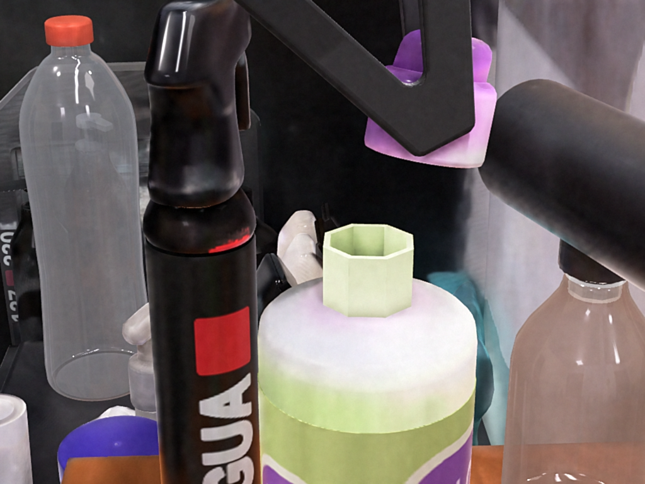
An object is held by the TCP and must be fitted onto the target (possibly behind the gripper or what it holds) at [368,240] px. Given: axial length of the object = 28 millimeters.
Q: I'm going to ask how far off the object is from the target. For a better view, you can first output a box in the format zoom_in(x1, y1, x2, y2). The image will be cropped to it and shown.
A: zoom_in(230, 20, 560, 350)
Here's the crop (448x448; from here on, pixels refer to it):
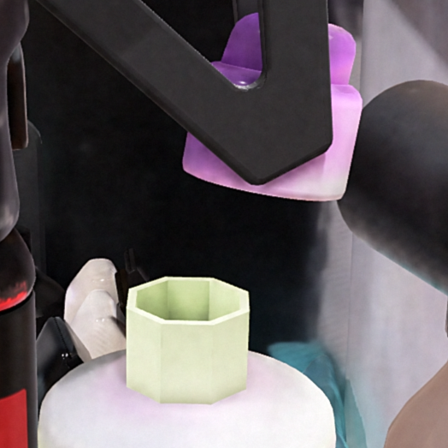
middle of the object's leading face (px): (261, 184)
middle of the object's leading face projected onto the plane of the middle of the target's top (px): (257, 297)
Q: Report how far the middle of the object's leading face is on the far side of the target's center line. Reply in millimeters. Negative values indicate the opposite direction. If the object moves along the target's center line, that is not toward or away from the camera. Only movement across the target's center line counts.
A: 1.7
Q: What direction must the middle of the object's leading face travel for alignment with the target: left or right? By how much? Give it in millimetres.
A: left, 12.0 mm
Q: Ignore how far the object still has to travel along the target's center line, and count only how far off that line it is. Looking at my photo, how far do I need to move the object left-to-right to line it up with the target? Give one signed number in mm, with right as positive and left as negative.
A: -12.0 mm
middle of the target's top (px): (188, 299)
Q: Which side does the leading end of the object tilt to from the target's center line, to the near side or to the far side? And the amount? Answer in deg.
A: near side, 12°
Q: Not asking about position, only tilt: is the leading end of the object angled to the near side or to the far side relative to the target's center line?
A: near side
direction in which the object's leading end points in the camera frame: [-0.17, 0.96, 0.21]
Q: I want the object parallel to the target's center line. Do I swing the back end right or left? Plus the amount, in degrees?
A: left, 9°
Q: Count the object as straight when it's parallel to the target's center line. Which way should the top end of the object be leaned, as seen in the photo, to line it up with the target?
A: Left
